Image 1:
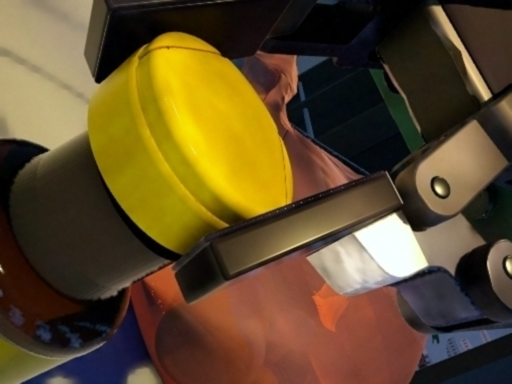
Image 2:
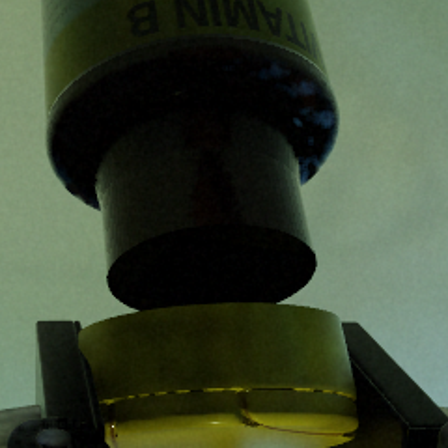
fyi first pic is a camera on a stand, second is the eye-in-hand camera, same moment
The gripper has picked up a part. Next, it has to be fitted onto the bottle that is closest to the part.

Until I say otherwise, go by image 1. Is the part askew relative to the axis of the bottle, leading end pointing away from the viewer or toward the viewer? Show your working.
Leading end at (171, 163)
10 mm back along its center line: (209, 138)
If it were straight, that would be at (214, 139)
The difference has a component of 3.0 px toward the viewer
At about 1.4 px/mm, that's 3.0 / 1.4 = 2.1 mm
Its rear end leans asin(2.1 / 10) = 12° that way, so its leading end points away from the viewer
So: away

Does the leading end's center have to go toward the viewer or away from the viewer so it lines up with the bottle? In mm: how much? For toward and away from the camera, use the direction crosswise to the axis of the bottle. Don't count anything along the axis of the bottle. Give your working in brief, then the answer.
Image 1: leading end at (171, 163), bottle at (147, 188)
Image 2: leading end at (206, 331), bottle at (210, 275)
Let g be the gap along the axis, d the offset away from image 1's camera, and s the offset downward in image 1
s ≈ -2.0 mm
In image 1 it looks 6.4 mm out along the axis: 0.91 g + 0.41 d = 6.4
In image 2 it looks 8.3 mm out along the axis: 0.9 g - 0.44 d - 0.03 s = 8.3
Solving: g = 8.1 mm, d = -2.3 mm
So: away, 2.3 mm
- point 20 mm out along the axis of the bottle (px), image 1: (231, 142)
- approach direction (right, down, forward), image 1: [-0.86, 0.44, 0.24]
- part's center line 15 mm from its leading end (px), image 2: (217, 434)
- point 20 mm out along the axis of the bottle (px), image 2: (229, 401)
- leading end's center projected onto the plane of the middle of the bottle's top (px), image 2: (199, 283)
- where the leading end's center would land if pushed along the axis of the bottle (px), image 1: (138, 181)

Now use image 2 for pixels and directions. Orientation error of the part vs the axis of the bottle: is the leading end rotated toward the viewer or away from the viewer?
toward
